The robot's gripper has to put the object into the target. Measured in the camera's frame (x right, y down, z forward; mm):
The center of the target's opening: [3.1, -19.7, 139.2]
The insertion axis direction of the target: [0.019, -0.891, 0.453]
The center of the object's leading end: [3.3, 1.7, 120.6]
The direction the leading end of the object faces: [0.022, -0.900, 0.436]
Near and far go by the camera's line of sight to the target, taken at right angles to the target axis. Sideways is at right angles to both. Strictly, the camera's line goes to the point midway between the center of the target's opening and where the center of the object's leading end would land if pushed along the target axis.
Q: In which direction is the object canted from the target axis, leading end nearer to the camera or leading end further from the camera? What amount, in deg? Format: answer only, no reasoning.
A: Nearer, 1 deg
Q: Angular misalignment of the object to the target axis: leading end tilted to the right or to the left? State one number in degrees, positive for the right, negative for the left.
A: 0
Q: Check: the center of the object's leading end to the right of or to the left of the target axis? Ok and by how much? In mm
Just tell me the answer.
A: Right, 0.8 mm
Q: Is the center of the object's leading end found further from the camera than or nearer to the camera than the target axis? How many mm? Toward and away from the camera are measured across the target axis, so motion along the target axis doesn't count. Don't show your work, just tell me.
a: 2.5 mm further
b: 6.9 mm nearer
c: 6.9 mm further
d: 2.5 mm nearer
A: b
